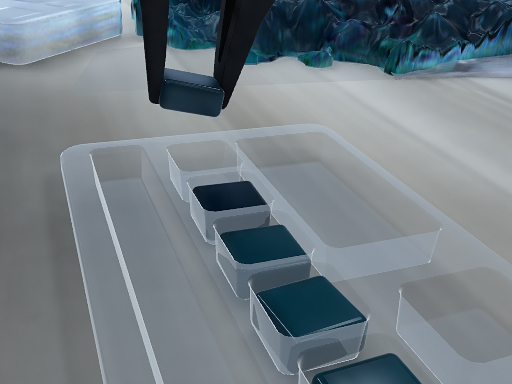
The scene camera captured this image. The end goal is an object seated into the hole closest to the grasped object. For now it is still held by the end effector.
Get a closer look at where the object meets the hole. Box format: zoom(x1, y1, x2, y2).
zoom(100, 50, 300, 250)
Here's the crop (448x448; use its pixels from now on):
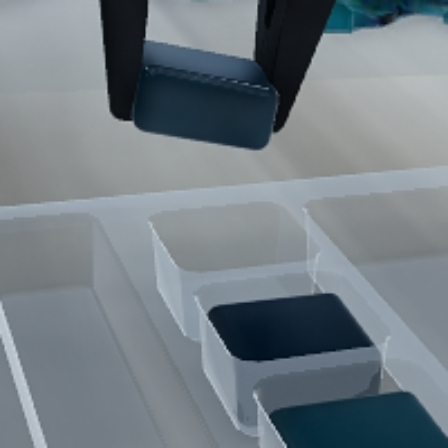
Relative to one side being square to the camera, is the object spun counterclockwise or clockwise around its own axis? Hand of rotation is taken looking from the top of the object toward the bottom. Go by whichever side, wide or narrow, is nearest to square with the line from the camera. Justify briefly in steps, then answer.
Across its bottom, its midline runs from (126, 114) to (257, 137)
Square to the camera, that would run from (126, 111) to (258, 139)
So it's rolled about 9° counterclockwise
=> counterclockwise
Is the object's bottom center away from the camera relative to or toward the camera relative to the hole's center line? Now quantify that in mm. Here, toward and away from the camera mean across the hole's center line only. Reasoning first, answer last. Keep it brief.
Bottom at (193, 126), hole at (233, 234)
Gap along the axis ≈ 16.2 mm
Pushed straight in, it lands at (193, 224)
Its miss has a component of 10.0 px away from the camera
Scale that way ≈ 2.55 px/mm
Offset = 10.0 / 2.55 = 3.9 mm
=> 3.9 mm away
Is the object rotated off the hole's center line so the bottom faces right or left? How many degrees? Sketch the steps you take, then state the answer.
Bottom at (193, 126)
10 mm back along its center line: (205, 61)
If it were straight, that would be at (192, 61)
The difference has a component of 12.8 px right
At about 6.79 px/mm, that's 12.8 / 6.79 = 1.9 mm
Its top leans asin(1.9 / 10) = 11° that way, so its bottom points left
=> 11 degrees left
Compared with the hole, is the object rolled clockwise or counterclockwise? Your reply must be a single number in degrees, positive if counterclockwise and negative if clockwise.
-9
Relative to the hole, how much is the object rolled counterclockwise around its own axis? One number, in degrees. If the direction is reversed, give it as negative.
-9
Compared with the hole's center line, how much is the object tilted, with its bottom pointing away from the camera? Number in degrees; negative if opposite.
-5
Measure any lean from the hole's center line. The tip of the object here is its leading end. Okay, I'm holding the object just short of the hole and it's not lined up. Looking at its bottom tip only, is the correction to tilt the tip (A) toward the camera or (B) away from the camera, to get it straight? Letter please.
B
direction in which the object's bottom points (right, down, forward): [-0.23, 0.90, 0.36]
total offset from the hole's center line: 7.2 mm
